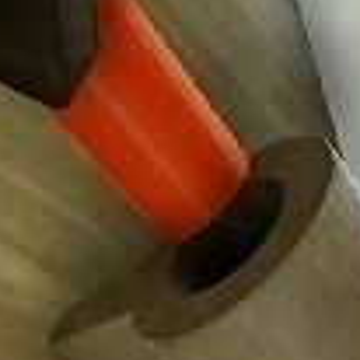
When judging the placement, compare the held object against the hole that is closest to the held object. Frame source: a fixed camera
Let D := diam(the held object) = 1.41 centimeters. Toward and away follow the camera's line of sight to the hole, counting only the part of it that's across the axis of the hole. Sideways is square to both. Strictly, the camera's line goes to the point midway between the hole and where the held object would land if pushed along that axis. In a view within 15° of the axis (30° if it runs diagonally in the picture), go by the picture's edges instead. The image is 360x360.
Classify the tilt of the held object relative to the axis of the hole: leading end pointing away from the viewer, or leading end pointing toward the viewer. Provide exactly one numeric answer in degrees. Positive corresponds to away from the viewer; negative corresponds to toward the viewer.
0
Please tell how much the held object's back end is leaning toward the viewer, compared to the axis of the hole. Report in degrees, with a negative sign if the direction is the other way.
0
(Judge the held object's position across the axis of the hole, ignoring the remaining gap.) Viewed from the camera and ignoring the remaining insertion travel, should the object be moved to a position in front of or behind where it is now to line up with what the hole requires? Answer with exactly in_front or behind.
in_front
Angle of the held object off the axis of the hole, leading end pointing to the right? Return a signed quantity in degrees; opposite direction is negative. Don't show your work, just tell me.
0
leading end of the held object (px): (205, 199)
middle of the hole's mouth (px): (223, 235)
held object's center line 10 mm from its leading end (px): (147, 129)
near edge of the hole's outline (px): (245, 261)
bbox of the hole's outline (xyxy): [168, 176, 285, 295]
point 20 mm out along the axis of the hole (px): (83, 69)
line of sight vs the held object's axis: 71°
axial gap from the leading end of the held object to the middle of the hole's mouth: 0.1 mm
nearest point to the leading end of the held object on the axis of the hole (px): (223, 234)
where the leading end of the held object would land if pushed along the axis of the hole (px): (206, 200)
